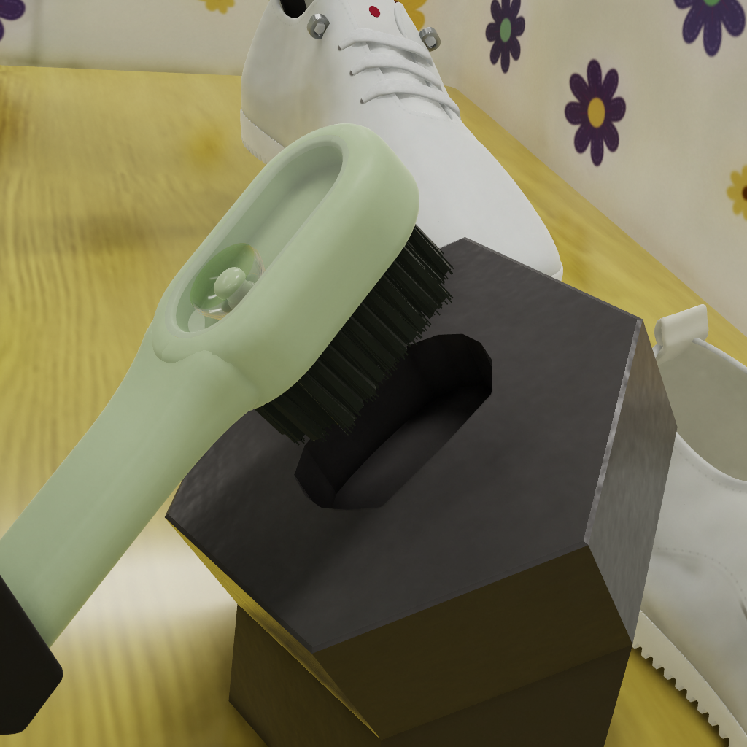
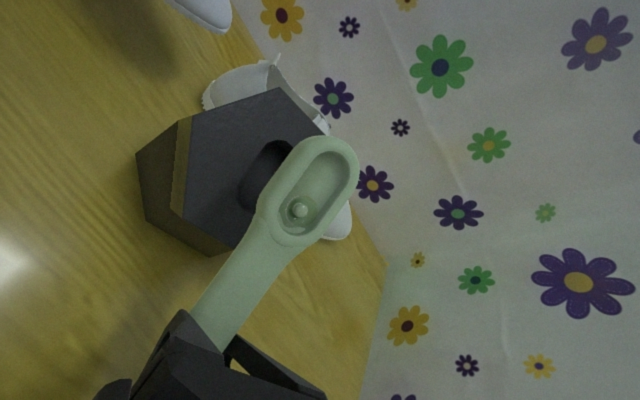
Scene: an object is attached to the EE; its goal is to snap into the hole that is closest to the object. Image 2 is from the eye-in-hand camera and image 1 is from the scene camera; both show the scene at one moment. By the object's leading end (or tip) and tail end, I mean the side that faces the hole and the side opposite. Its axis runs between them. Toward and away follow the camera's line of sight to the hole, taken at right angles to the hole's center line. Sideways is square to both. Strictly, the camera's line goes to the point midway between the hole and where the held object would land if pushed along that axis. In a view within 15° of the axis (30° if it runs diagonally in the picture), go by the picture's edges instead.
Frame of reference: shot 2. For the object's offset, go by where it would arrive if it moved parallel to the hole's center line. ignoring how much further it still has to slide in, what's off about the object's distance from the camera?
it's too far
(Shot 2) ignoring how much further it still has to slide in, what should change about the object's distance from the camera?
make it closer
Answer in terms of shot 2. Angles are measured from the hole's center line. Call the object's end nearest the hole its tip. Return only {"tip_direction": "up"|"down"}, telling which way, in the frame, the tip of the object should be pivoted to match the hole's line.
{"tip_direction": "down"}
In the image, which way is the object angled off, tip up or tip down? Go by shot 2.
Tip up
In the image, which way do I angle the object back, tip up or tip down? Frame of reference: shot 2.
Tip down
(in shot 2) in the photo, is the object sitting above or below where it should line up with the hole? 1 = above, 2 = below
2
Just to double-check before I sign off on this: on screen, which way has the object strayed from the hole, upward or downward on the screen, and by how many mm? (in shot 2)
Downward, 1 mm
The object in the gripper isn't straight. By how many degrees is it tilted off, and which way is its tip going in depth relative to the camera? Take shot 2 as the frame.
13°, tip away from the camera
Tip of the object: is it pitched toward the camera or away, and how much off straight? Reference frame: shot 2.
Away, 13°
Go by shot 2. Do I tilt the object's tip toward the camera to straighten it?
Yes.
